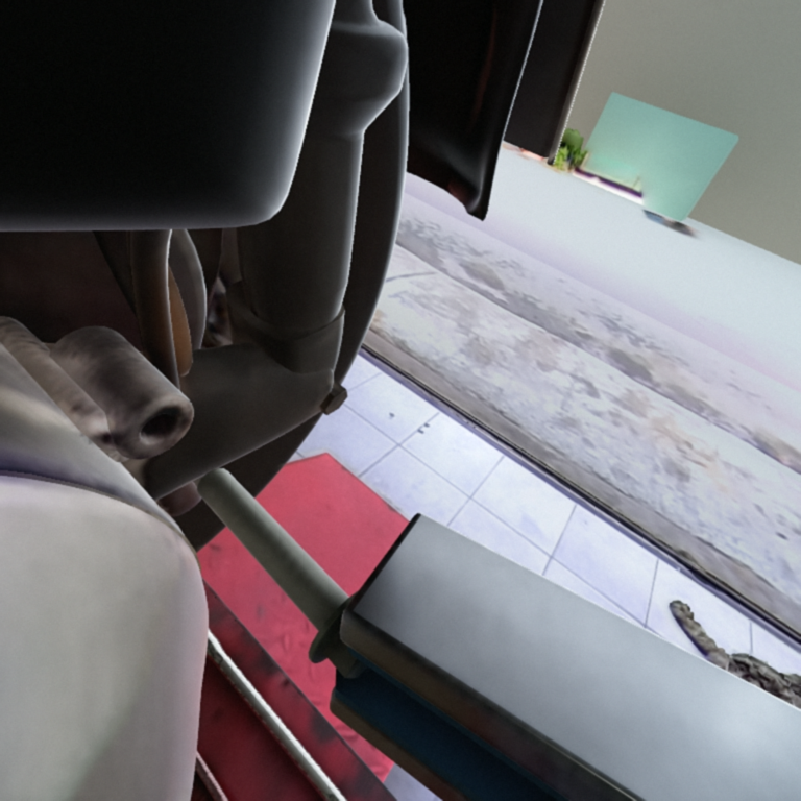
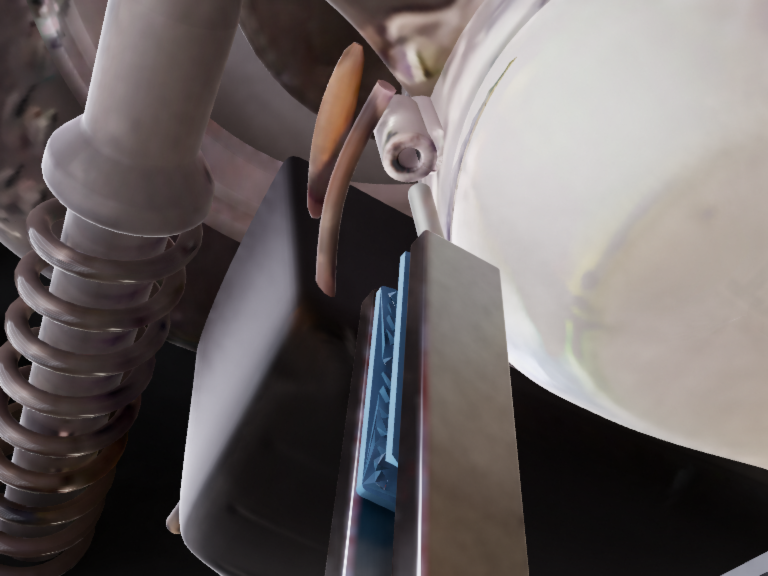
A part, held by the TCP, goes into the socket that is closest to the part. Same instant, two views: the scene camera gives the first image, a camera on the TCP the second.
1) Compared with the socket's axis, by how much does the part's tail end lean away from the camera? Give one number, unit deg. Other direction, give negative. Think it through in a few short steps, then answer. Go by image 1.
If it were straight, the part would be seen about 59° from end-on
It's seen about 52° from end-on
Its tail end leans 59 - 52 = 7° toward the camera, so its leading end points away from the camera
Answer: -7
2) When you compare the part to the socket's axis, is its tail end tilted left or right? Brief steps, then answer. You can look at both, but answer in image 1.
Leading end at (211, 480)
30 mm back along its center line: (323, 601)
If it were straight, that would be at (331, 601)
The difference has a component of 6.0 px left
At about 7.35 px/mm, that's 6.0 / 7.35 = 0.8 mm
Its tail end leans asin(0.8 / 30) = 2° that way, so its leading end points right
Answer: left
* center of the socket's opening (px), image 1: (158, 429)
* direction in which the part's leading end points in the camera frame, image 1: [-0.73, -0.50, 0.45]
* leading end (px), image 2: (419, 190)
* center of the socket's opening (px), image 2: (410, 159)
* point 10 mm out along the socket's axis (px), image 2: (416, 178)
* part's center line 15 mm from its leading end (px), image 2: (429, 230)
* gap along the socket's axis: 16.0 mm
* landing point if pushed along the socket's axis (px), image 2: (409, 159)
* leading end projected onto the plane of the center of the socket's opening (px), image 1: (159, 428)
